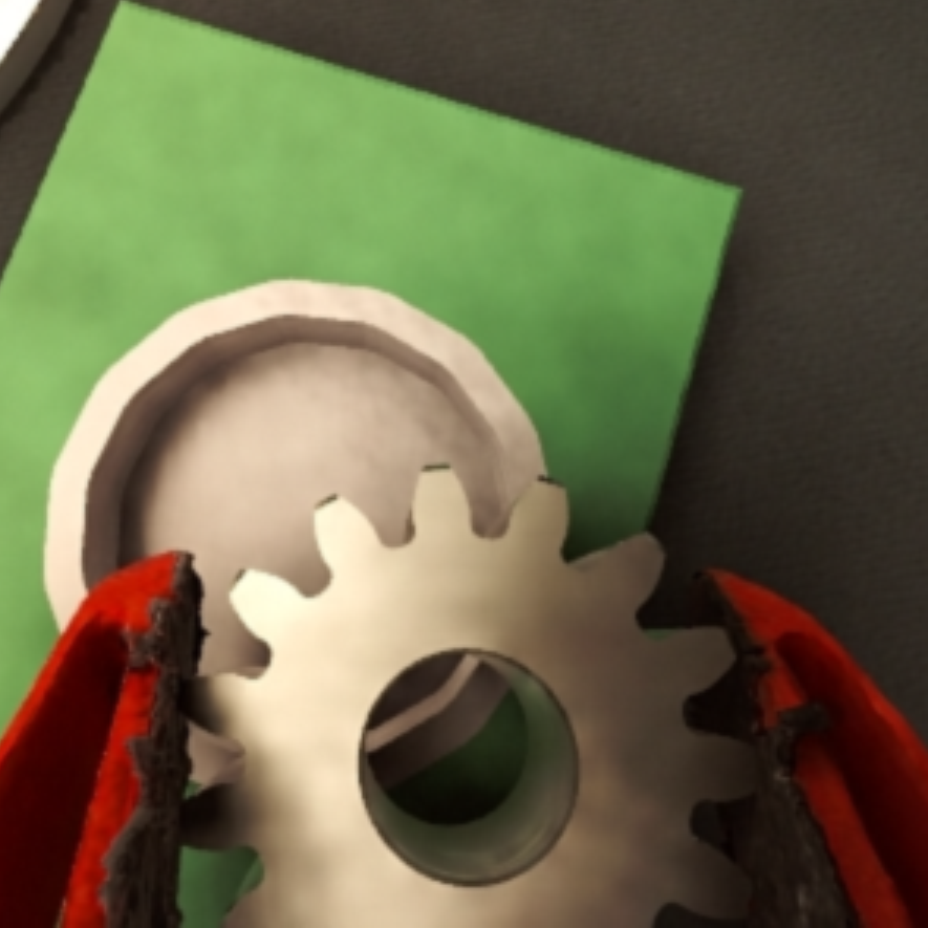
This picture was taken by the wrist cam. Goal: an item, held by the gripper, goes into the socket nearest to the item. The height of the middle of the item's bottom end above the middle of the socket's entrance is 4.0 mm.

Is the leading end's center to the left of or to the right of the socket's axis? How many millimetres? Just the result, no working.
right, 14.1 mm

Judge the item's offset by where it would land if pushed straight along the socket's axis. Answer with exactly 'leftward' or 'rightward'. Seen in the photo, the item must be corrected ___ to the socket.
leftward

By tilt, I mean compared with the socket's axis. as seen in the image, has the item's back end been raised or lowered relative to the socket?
it's been raised.

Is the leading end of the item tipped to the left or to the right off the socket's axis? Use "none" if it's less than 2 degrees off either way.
none

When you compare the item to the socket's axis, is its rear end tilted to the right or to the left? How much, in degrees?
right, 1 degree

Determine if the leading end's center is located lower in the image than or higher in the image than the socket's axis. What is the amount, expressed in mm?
lower, 18.8 mm

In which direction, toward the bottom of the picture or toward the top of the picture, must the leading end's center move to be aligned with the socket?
up
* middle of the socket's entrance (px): [299, 528]
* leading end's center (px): [446, 736]
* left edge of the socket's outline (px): [80, 529]
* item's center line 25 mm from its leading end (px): [468, 763]
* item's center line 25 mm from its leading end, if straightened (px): [463, 787]
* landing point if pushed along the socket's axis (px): [444, 730]
